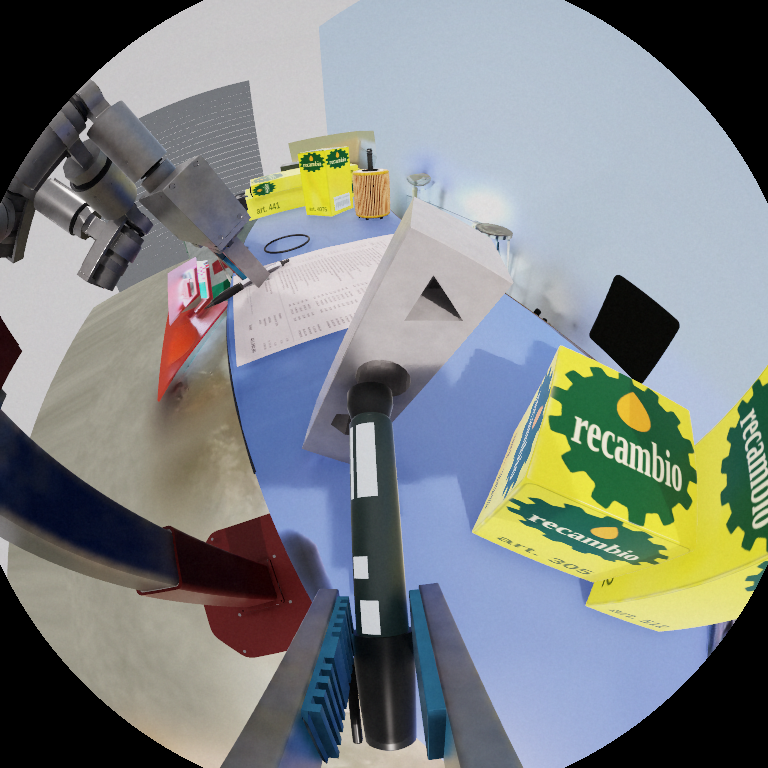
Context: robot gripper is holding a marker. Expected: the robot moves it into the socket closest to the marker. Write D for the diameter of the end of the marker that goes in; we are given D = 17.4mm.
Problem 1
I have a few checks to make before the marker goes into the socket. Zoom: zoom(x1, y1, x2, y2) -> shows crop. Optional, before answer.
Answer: zoom(230, 320, 480, 570)
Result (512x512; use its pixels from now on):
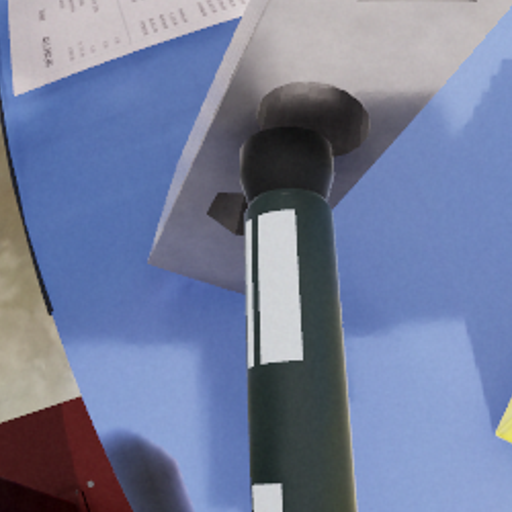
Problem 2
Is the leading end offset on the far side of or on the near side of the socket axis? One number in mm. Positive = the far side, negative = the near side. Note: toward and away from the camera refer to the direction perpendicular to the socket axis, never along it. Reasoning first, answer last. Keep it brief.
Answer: Leading end at (285, 144), socket at (313, 122)
Gap along the axis ≈ 1.3 mm
Pushed straight in, it lands at (286, 139)
Its miss has a component of 20.7 px to the far side
Scale that way ≈ 3.4 px/mm
Offset = 20.7 / 3.4 = 6.1 mm
=> 6.1
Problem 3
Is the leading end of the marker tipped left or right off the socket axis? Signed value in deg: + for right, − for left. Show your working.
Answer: Leading end at (285, 144)
50 mm back along its center line: (298, 409)
If it were straight, that would be at (239, 400)
The difference has a component of 60.7 px right
At about 6.54 px/mm, that's 60.7 / 6.54 = 9.3 mm
Its back end leans asin(9.3 / 50) = 11° that way, so its leading end points left
=> -11
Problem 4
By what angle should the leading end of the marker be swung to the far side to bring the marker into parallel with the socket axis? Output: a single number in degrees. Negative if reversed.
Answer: 5
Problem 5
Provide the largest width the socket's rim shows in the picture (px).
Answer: 114
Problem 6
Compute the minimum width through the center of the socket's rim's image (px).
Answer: 75
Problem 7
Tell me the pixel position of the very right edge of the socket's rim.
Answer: (369, 132)
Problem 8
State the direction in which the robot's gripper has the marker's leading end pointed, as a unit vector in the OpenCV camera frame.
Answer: [-0.06, -0.82, 0.56]
